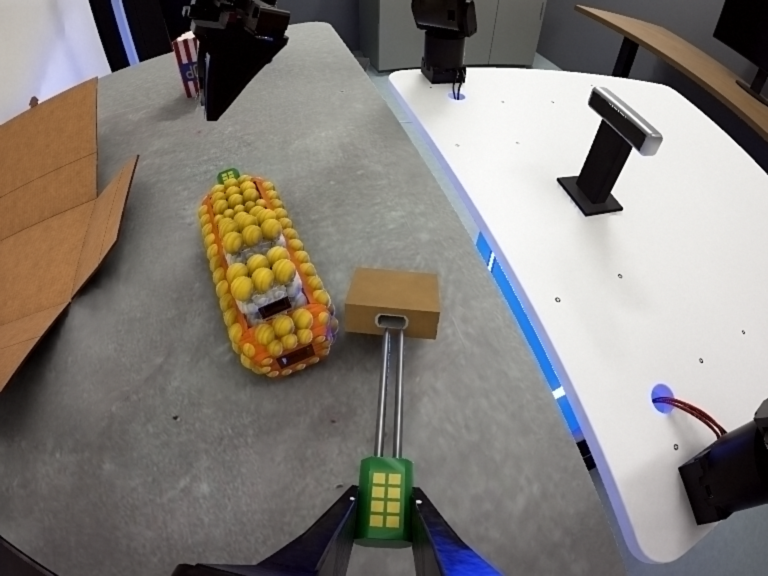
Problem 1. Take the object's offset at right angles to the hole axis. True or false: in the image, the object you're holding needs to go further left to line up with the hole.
True

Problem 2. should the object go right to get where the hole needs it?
no

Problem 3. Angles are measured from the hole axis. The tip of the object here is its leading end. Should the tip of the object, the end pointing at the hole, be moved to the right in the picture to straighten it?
Yes

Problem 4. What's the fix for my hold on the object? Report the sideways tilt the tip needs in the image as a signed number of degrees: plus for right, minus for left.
3°

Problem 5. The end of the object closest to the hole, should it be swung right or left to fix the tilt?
It should be swung right.

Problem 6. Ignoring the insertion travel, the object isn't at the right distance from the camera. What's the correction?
Bring it closer to the camera.

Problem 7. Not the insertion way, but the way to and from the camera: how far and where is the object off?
4 mm too far from the camera

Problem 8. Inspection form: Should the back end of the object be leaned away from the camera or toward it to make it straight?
The back end should be leaned 10° toward the camera.

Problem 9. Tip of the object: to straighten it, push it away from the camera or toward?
Away

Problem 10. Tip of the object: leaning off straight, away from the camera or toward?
Toward
